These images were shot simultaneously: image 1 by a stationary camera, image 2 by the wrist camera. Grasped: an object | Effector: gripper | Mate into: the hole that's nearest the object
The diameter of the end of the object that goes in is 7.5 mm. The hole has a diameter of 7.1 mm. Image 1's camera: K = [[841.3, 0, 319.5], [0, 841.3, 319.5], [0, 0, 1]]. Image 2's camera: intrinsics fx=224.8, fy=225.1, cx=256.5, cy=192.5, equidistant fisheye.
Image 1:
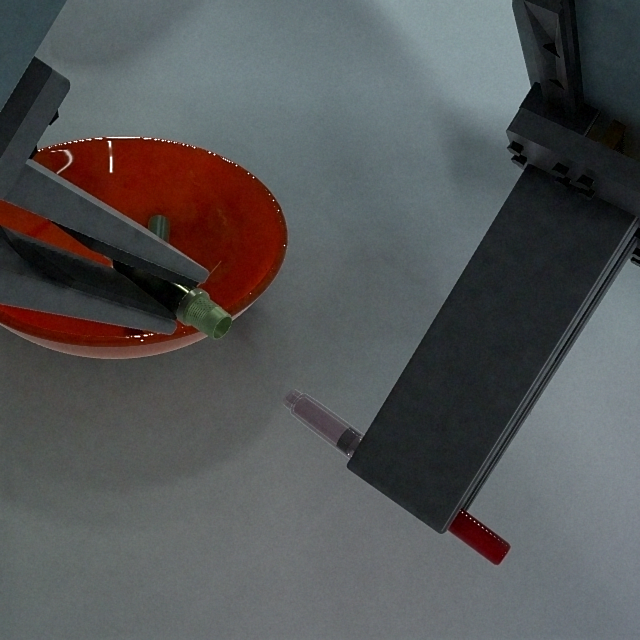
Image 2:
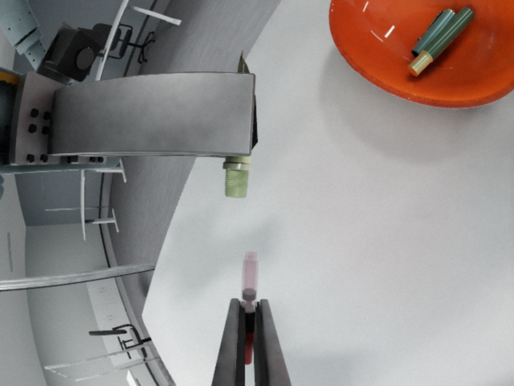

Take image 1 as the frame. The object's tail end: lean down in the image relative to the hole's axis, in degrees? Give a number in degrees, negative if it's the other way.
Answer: +1
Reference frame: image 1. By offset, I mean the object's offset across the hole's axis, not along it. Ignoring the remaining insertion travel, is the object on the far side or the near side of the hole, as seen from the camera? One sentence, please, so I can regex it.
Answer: It is on the far side.
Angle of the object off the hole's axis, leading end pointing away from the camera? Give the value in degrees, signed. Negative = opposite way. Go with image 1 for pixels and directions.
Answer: -1
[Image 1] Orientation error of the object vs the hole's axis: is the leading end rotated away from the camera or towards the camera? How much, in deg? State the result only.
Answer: Towards, 1°
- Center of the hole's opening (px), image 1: [222, 327]
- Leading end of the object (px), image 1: [288, 396]
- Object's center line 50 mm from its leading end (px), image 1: [435, 505]
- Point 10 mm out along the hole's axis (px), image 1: [248, 346]
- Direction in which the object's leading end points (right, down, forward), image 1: [-0.77, -0.52, 0.37]
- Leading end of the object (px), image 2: [250, 253]
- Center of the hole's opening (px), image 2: [235, 196]
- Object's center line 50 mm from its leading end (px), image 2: [247, 337]
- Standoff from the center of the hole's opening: 25.3 mm
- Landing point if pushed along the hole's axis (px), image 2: [254, 195]
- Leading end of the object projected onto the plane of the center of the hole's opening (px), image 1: [223, 349]
